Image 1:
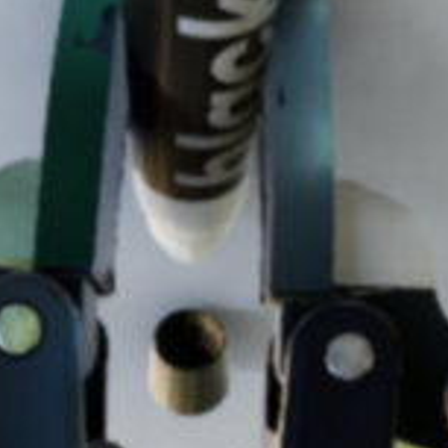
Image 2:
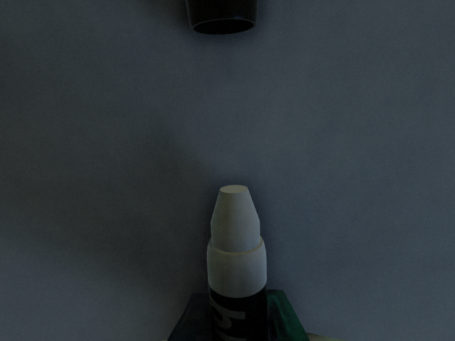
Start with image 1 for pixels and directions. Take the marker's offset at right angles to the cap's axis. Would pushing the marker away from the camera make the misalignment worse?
No
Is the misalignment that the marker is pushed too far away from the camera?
No
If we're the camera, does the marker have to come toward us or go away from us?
away from us
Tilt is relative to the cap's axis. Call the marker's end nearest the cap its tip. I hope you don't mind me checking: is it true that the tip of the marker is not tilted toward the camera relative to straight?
Yes
